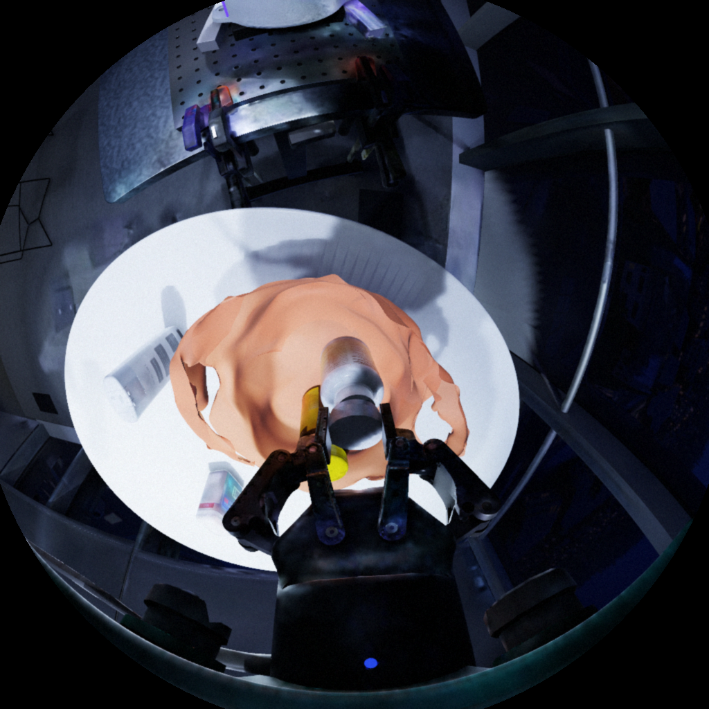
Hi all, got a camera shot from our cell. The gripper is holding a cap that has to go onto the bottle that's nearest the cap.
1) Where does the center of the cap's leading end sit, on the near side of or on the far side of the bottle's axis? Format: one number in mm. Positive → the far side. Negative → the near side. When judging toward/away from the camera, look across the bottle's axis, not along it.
-6.1
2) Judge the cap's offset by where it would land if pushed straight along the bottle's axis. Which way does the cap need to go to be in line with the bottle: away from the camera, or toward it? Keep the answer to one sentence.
It needs to go away from the camera.
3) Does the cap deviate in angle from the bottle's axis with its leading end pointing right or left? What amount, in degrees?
6° right
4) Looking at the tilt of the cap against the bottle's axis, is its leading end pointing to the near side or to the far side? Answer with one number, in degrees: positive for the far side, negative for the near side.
-7
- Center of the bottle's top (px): (356, 411)
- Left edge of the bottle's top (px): (336, 415)
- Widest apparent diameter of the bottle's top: 41 px
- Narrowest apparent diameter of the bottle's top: 31 px
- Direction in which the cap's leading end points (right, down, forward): [-0.04, -0.56, 0.83]
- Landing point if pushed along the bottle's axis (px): (352, 405)
